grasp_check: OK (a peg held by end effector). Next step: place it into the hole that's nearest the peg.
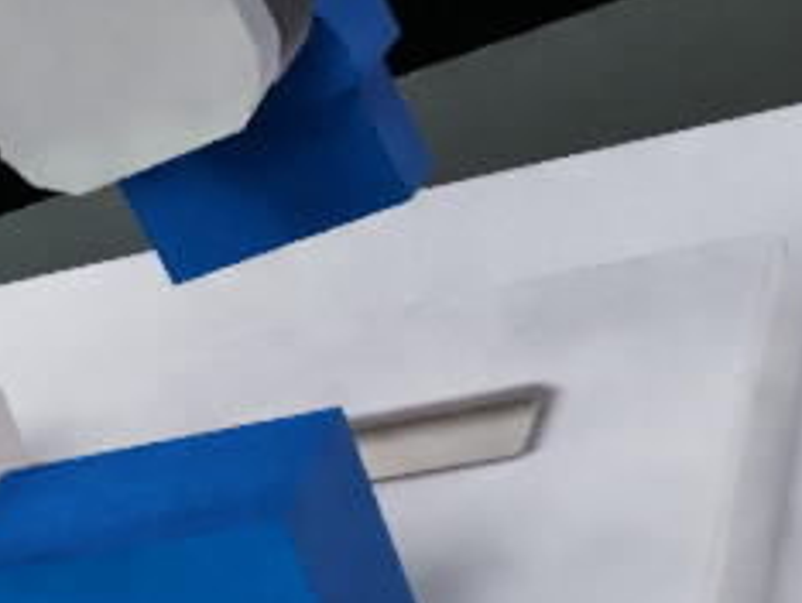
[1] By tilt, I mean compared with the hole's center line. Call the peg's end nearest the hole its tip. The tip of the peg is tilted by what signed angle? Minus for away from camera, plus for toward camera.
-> +3°
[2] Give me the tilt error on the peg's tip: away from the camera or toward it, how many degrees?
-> Toward the camera, 3°
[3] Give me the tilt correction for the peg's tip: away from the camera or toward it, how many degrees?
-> Away from the camera, 3°
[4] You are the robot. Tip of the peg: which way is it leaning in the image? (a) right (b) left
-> a
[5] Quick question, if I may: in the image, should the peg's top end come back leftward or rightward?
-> It should come back 6° rightward.
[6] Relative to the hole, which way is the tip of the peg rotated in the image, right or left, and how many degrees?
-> Right, 6 degrees
